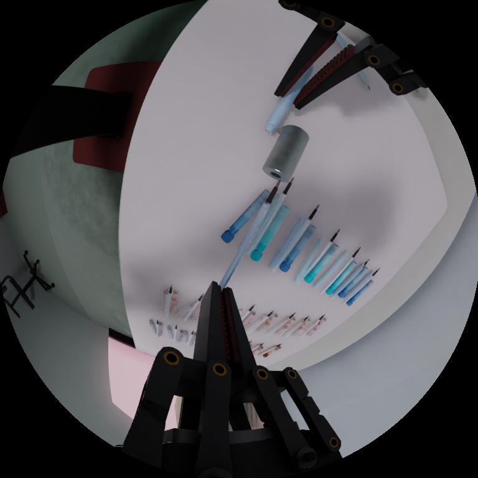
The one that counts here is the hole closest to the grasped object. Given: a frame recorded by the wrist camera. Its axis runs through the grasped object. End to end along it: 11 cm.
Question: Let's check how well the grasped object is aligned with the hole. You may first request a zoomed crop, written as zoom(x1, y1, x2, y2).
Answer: zoom(240, 150, 340, 250)
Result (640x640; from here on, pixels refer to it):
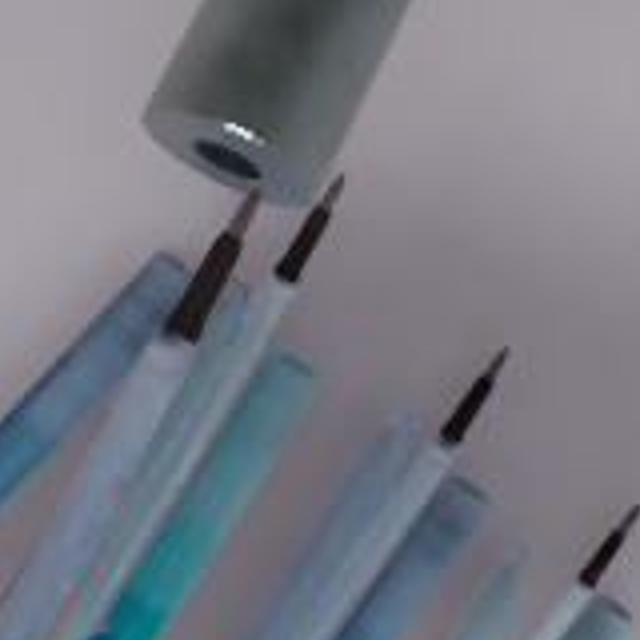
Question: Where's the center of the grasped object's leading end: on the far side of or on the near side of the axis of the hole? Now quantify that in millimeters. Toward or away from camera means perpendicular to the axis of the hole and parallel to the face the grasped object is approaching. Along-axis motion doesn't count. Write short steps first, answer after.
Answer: Leading end at (259, 188), hole at (227, 160)
Gap along the axis ≈ 1.7 mm
Pushed straight in, it lands at (264, 176)
Its miss has a component of 2.3 px to the near side
Scale that way ≈ 2.36 px/mm
Offset = 2.3 / 2.36 = 1.0 mm
=> Near side, 1.0 mm
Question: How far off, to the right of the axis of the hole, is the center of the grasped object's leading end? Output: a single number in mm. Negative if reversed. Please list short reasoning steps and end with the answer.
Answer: Leading end at (259, 188), hole at (227, 160)
Gap along the axis ≈ 1.7 mm
Pushed straight in, it lands at (264, 176)
Its miss has a component of 41.3 px right
Scale that way ≈ 8.43 px/mm
Offset = 41.3 / 8.43 = 4.9 mm
=> 4.9
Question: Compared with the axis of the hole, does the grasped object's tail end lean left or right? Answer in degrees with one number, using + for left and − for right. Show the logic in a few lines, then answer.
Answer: Leading end at (259, 188)
50 mm back along its center line: (58, 555)
If it were straight, that would be at (68, 560)
The difference has a component of 10.5 px left
At about 8.54 px/mm, that's 10.5 / 8.54 = 1.2 mm
Its tail end leans asin(1.2 / 50) = 1° that way, so its leading end points right
=> 1
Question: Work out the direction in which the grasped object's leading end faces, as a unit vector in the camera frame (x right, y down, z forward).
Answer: [0.47, -0.87, -0.13]
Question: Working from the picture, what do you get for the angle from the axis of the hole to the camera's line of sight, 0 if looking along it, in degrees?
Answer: 73°
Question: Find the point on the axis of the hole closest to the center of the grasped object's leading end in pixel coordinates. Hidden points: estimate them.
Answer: (221, 171)
